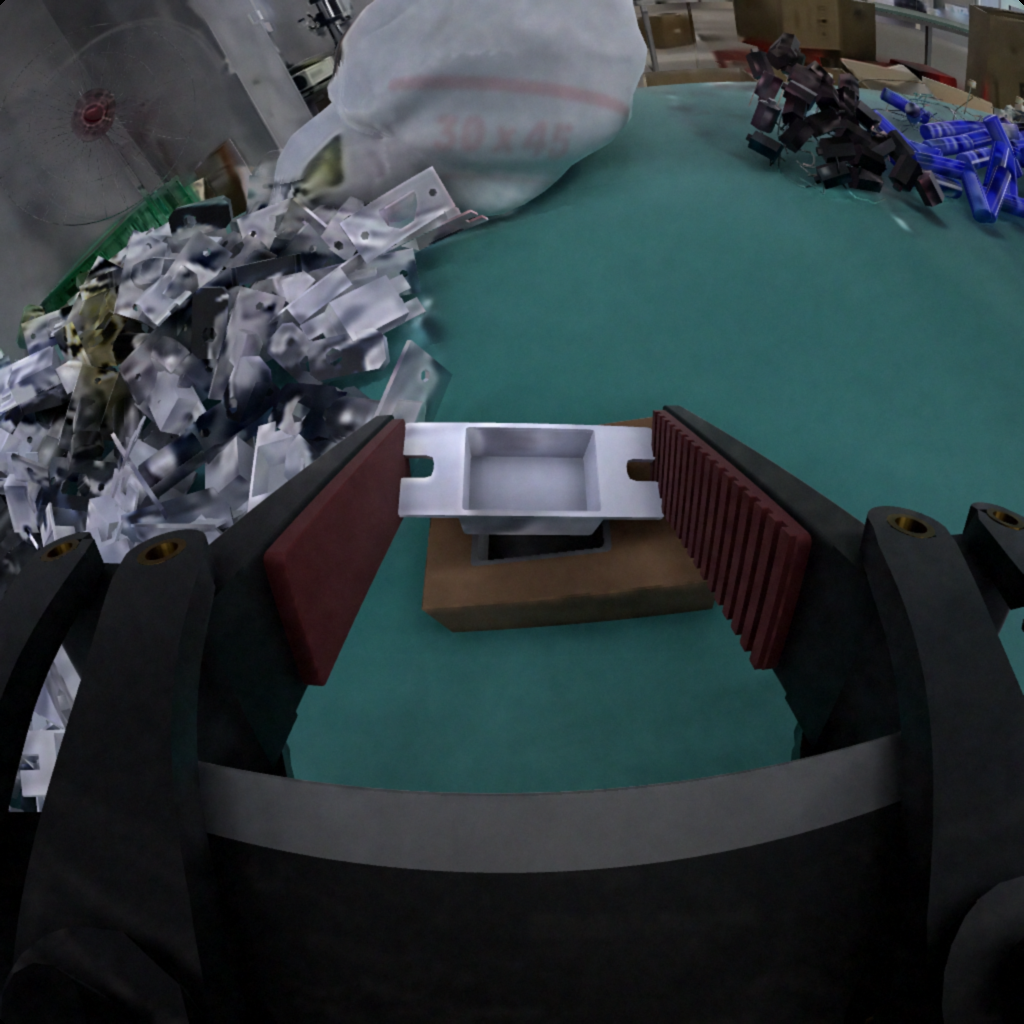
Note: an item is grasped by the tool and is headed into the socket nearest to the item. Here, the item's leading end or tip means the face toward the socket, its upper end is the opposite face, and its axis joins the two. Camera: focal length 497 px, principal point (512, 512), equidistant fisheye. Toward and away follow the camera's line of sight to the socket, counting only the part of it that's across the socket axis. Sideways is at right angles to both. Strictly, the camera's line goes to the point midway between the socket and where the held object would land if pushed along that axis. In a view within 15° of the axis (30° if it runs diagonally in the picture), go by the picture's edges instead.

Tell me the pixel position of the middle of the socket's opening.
(538, 513)
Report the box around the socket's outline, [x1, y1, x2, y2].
[477, 467, 604, 561]
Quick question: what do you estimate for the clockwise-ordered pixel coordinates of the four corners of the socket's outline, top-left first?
(481, 484), (597, 467), (604, 547), (477, 561)
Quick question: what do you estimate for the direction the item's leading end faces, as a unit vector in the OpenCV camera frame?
[-0.03, 0.39, 0.92]
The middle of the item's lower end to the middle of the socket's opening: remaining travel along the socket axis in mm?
11.1 mm
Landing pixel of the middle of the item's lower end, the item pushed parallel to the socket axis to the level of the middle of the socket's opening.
(537, 515)
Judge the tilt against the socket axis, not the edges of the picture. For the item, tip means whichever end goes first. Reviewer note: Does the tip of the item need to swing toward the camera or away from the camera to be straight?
The tip needs to swing 13° toward the camera.
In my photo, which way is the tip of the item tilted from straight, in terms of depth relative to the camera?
Away from the camera
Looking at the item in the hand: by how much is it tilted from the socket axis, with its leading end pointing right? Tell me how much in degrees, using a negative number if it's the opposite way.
-14
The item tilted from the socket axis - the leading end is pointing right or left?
Left
